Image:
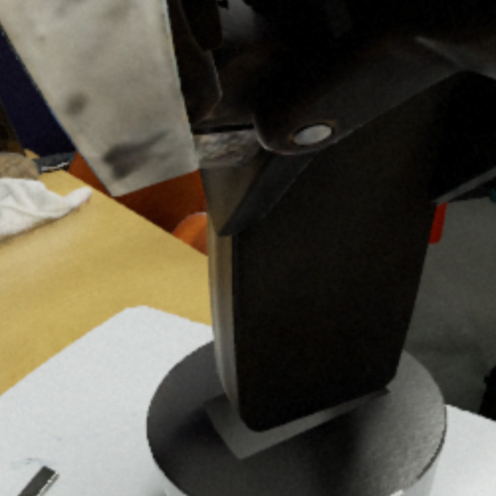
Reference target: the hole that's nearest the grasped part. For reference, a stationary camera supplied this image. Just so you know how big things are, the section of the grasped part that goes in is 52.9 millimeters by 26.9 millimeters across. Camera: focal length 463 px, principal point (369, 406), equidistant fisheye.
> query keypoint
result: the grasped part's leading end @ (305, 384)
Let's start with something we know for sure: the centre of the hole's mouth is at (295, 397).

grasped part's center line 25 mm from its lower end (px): (310, 319)
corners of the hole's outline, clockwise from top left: (198, 403), (340, 349), (392, 391), (238, 461)
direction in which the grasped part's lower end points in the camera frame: [-0.14, 0.71, 0.69]
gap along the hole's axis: 2 mm
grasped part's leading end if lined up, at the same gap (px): (295, 392)
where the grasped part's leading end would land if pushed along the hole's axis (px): (305, 389)
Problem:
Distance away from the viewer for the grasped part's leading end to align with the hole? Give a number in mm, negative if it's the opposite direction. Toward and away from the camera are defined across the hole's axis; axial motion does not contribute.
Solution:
-4
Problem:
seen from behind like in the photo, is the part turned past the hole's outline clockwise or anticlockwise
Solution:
clockwise
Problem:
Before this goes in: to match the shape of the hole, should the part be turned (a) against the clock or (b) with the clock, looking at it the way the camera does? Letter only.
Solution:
a
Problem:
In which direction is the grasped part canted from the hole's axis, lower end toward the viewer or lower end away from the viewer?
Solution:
away
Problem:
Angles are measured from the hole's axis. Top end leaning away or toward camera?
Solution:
toward
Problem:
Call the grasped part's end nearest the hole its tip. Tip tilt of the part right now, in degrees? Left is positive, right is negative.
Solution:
+3°
